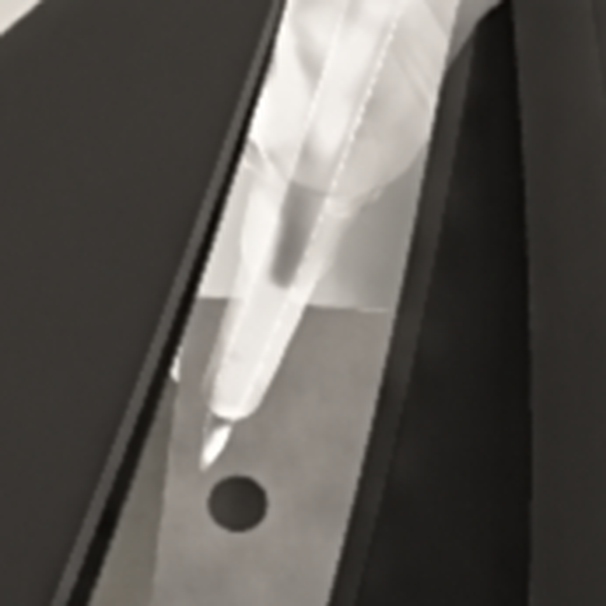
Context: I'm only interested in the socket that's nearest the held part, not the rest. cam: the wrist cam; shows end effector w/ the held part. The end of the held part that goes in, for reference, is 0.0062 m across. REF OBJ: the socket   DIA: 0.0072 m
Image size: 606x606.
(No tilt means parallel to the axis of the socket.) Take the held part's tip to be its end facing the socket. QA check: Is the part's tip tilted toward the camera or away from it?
The tip is tilted 5° toward the camera.
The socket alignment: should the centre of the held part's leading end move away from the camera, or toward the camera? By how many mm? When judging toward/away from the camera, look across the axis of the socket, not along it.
Toward, 0.6 mm
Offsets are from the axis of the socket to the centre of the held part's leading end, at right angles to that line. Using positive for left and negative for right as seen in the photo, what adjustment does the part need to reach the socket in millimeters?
-4.6 mm
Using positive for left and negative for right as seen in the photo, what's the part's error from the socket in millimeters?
+4.6 mm
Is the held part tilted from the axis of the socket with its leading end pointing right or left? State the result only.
Left
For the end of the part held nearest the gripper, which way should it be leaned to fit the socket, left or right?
left
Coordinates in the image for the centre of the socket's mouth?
(237, 503)
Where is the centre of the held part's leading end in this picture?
(207, 453)
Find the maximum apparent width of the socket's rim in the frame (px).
61 px
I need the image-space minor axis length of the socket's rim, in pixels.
57 px
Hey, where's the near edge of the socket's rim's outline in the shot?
(231, 532)
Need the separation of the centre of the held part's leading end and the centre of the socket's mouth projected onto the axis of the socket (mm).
15.2 mm
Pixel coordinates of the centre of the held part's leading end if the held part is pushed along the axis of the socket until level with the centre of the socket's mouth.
(200, 491)
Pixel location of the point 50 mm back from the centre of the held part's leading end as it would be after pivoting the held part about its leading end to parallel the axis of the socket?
(238, 244)
